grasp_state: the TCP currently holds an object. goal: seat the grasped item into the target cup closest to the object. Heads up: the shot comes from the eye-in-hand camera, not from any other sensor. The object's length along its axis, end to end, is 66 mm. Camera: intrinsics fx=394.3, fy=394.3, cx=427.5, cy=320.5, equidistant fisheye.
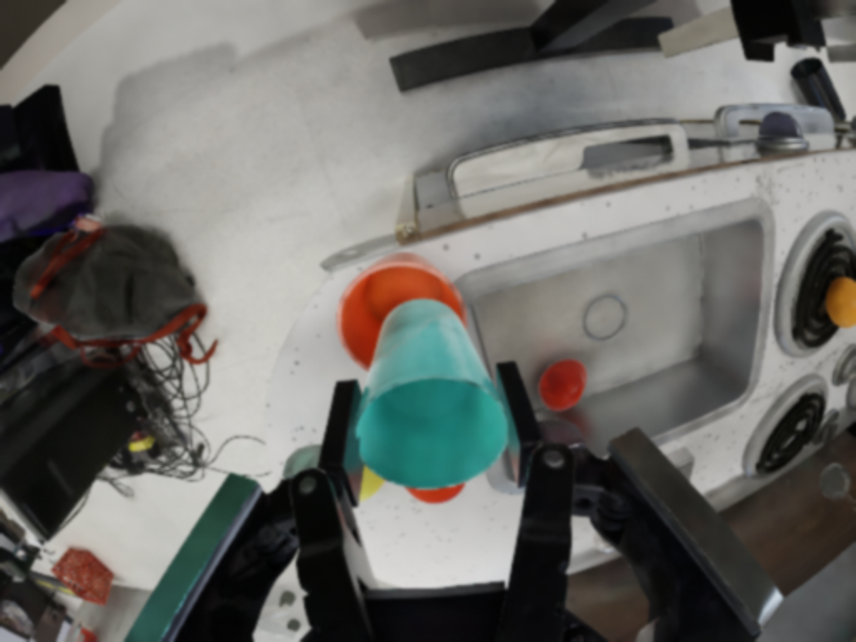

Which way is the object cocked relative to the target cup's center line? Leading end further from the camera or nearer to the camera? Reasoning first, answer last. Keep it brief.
If it were straight, the object would be seen about 27° from end-on
It's seen about 29° from end-on
Its back end leans 29 - 27 = 2° further from the camera, so its leading end points nearer to the camera
So: Nearer
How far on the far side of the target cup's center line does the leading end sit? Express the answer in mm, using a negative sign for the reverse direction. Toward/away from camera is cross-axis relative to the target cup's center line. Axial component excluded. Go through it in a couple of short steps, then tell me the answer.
Leading end at (422, 335), target cup at (401, 325)
Gap along the axis ≈ 1.1 mm
Pushed straight in, it lands at (422, 334)
Its miss has a component of 9.5 px further from the camera
Scale that way ≈ 2.03 px/mm
Offset = 9.5 / 2.03 = 4.7 mm
So: 4.7
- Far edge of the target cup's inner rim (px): (402, 377)
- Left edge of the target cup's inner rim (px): (340, 326)
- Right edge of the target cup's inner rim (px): (462, 324)
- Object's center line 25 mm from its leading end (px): (425, 367)
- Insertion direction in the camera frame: [-0.04, -0.41, 0.91]
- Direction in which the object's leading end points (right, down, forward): [-0.06, -0.45, 0.89]
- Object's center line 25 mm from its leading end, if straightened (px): (424, 364)
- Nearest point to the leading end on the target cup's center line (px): (401, 326)
